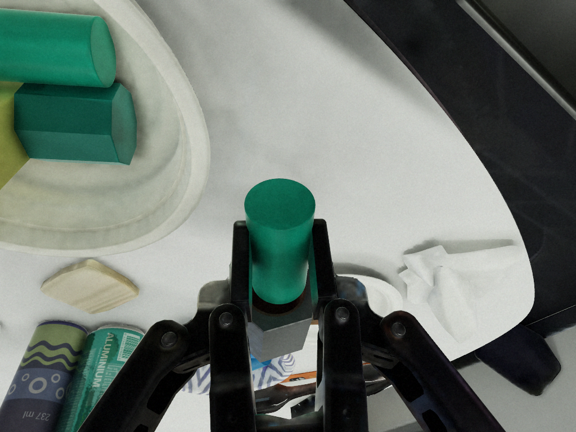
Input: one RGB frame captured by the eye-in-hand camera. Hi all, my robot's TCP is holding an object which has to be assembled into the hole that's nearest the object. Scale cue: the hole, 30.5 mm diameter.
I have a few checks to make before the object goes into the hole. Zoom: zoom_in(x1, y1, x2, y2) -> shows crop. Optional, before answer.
zoom_in(190, 190, 410, 410)
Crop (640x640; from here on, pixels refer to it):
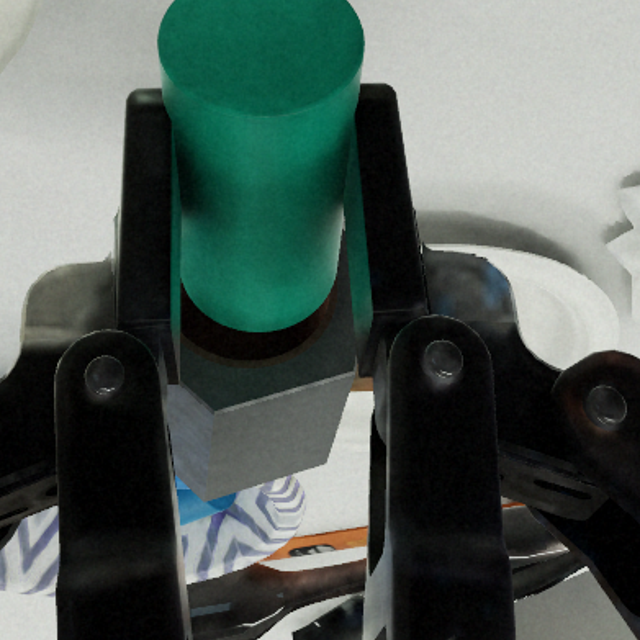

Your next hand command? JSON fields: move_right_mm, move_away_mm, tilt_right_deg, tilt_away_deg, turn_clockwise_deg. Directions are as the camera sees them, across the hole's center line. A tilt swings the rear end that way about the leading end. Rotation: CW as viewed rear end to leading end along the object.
{"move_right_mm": -1.6, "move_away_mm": -2.3, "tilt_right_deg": 4, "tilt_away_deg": 2, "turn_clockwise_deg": 0}
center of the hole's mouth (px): [246, 282]
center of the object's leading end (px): [258, 261]
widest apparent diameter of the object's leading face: 157 px
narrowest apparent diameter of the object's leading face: 137 px
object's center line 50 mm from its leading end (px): [260, 80]
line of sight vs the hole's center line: 31°
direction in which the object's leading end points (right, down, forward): [-0.03, 0.65, 0.76]
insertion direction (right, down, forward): [-0.10, 0.67, 0.73]
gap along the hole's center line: 4.0 mm
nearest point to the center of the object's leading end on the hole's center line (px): [247, 270]
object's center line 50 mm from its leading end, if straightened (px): [286, 73]
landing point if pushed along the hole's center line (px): [256, 273]
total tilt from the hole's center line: 4°
